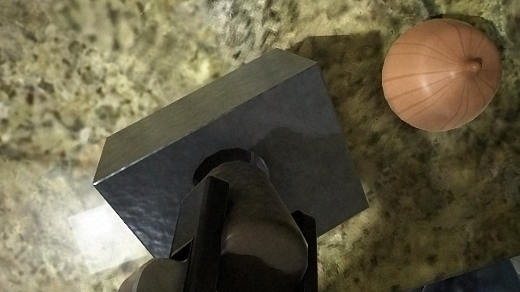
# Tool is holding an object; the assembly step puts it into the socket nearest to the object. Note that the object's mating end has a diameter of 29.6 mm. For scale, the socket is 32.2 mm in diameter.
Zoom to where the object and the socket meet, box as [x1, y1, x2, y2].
[130, 52, 370, 292]
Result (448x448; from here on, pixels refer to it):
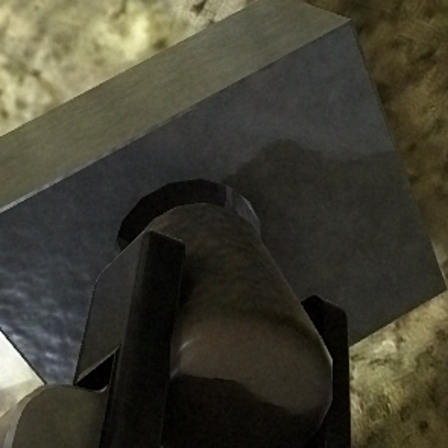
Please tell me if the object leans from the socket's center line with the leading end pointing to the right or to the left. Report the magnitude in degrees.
2° right
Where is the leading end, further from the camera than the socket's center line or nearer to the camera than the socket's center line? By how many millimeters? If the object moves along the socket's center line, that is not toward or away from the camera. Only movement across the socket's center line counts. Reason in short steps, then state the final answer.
Leading end at (194, 259), socket at (190, 248)
Gap along the axis ≈ 1.9 mm
Pushed straight in, it lands at (192, 255)
Its miss has a component of 7.5 px further from the camera
Scale that way ≈ 3.94 px/mm
Offset = 7.5 / 3.94 = 1.9 mm
Answer: 1.9 mm further
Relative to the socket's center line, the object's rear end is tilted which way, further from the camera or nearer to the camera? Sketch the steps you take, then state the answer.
Leading end at (194, 259)
30 mm back along its center line: (223, 339)
If it were straight, that would be at (232, 343)
The difference has a component of 6.9 px nearer to the camera
At about 4.54 px/mm, that's 6.9 / 4.54 = 1.5 mm
Its rear end leans asin(1.5 / 30) = 3° that way, so its leading end points further from the camera
Answer: nearer
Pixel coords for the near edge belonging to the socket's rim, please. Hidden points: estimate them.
(161, 186)
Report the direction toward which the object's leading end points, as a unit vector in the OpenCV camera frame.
[-0.24, -0.34, 0.91]
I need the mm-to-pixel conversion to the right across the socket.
4.7
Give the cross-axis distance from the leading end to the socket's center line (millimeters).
1.9
